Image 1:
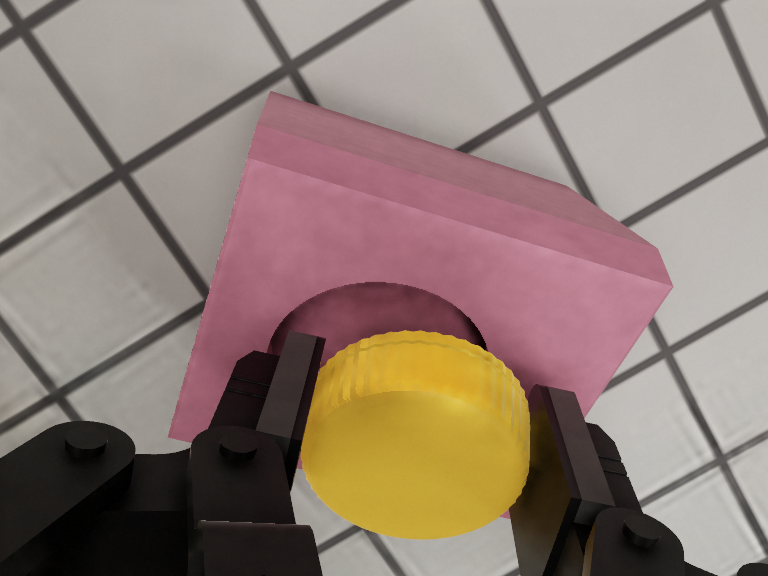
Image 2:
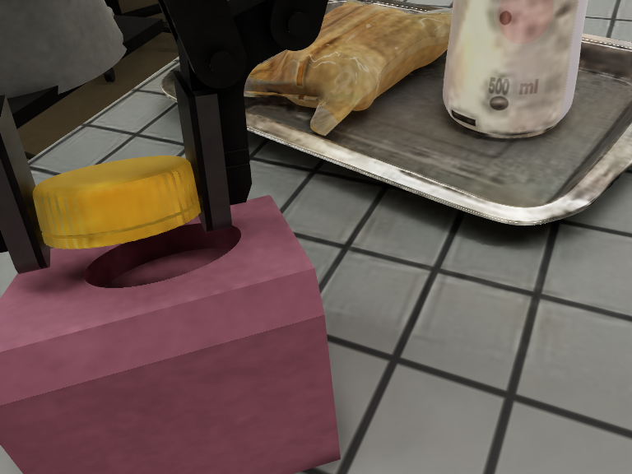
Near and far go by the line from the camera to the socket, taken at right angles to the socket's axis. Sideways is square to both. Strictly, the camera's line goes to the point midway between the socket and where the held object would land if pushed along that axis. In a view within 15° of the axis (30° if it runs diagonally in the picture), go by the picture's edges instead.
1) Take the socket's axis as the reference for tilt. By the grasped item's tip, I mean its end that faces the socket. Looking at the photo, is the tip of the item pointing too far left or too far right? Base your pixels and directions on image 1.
It's pointing too far right.
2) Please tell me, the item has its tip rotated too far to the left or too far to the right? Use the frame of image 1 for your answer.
Too far to the right.
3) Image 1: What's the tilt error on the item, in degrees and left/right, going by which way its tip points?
4° right
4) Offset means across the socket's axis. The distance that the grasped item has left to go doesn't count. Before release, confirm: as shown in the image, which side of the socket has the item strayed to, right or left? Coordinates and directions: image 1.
Right
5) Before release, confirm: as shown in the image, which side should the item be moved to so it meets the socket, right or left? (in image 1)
Left
